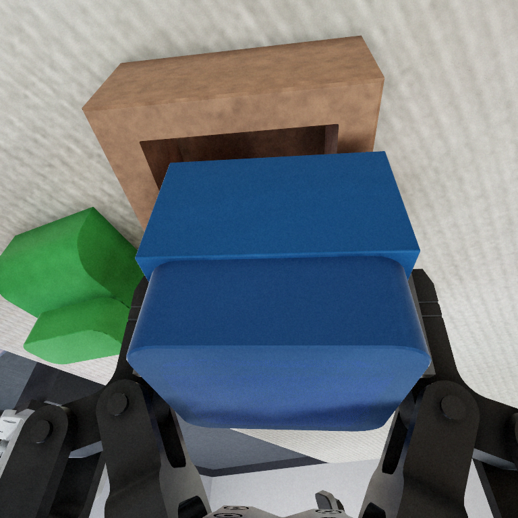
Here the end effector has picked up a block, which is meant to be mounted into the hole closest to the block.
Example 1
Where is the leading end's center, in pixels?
(278, 232)
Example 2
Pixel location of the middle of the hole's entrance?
(249, 210)
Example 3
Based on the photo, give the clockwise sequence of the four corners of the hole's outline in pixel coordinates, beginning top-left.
(138, 141), (338, 123), (329, 261), (190, 267)
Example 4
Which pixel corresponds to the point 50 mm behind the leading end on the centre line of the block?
(278, 367)
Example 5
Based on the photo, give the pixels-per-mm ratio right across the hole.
2.6
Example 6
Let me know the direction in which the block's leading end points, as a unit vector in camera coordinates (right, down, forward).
[0.04, -0.77, 0.64]
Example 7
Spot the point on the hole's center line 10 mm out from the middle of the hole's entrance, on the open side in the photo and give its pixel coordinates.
(247, 228)
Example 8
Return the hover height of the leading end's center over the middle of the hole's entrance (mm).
12.9 mm
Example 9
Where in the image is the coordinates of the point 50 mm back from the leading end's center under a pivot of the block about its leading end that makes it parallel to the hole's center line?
(279, 365)
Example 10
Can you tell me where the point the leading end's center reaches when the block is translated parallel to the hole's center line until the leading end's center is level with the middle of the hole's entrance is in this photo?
(278, 209)
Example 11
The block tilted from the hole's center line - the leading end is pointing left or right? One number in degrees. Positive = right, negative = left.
0.4
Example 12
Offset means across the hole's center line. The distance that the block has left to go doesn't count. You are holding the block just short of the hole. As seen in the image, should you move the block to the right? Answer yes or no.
No
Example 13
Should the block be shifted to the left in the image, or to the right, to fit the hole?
It should be shifted to the left.
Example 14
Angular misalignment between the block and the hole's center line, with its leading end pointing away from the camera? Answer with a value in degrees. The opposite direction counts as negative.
-1.7
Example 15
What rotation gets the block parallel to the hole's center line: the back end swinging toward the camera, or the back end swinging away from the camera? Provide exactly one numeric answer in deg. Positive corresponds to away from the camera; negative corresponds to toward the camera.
-1.7
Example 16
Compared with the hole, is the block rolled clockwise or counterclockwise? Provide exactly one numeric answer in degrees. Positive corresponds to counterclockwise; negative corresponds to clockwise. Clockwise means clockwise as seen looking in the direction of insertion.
-1.2
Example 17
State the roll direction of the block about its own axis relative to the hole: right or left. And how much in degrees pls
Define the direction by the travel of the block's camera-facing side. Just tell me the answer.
Right, 1.2 deg
